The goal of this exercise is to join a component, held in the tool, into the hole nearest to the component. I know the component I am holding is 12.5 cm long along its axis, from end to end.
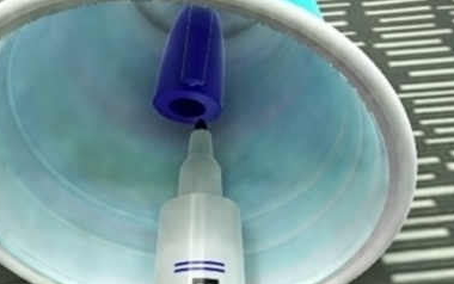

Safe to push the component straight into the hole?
Not yet. Tilt the component's rear end 3° left and 10° farther from the camera, pivoting on its leading end. Move the component 5 mm left and 4 mm farther from the camera. Then push it straight in.

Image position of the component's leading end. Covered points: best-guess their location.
(200, 118)

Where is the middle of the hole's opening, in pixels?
(187, 107)

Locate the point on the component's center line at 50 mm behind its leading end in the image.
(200, 249)

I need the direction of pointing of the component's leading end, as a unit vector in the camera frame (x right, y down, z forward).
[0.03, -0.67, 0.74]

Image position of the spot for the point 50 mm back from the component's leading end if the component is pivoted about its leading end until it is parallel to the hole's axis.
(185, 267)

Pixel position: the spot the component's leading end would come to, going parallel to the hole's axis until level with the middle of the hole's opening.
(202, 101)
